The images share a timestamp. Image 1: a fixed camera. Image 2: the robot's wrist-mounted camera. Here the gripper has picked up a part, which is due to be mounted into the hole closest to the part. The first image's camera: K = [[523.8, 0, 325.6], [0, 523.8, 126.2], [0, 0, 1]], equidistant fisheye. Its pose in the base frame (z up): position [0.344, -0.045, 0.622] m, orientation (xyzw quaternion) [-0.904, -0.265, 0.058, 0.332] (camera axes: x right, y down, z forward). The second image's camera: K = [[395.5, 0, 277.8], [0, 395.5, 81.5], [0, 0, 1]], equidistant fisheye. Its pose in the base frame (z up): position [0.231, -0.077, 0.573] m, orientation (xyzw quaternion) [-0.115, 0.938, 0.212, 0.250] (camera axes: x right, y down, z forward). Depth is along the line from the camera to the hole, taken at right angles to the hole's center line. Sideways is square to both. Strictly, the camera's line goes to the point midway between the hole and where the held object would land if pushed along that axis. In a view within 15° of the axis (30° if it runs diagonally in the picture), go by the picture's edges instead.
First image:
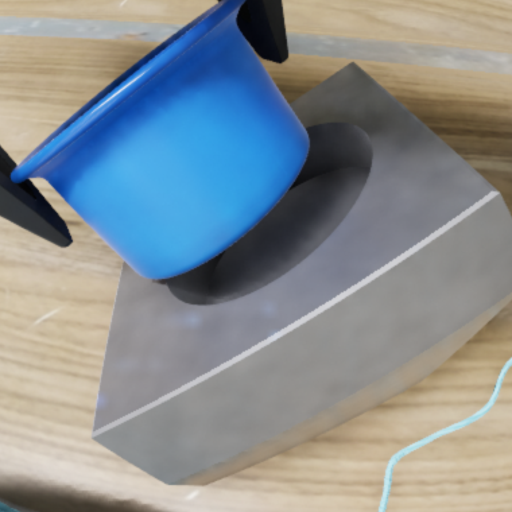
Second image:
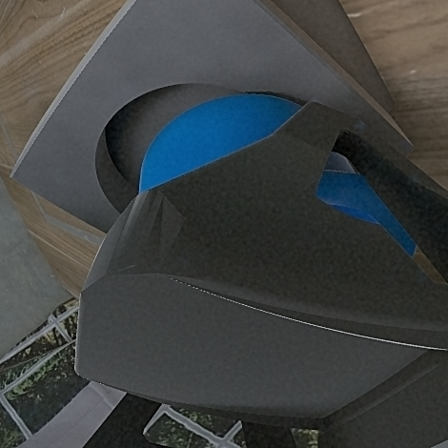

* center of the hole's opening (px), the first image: (261, 204)
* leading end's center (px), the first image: (221, 201)
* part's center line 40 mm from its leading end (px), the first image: (135, 94)
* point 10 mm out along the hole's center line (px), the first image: (240, 178)
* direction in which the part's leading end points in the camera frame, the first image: [0.55, 0.77, 0.33]
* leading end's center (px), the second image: (239, 174)
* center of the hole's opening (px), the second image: (197, 174)
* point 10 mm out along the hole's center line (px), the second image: (197, 195)
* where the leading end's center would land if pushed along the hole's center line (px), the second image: (238, 168)
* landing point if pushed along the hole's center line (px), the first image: (228, 209)
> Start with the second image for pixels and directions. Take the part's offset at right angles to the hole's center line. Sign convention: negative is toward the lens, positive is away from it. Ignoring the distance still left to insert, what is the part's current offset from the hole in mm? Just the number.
-1.5
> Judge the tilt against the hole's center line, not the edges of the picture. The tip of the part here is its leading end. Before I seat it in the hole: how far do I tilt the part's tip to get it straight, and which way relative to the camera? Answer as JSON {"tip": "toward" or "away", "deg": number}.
{"tip": "away", "deg": 2}
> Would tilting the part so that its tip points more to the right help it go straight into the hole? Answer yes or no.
yes
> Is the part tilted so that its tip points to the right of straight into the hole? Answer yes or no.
no
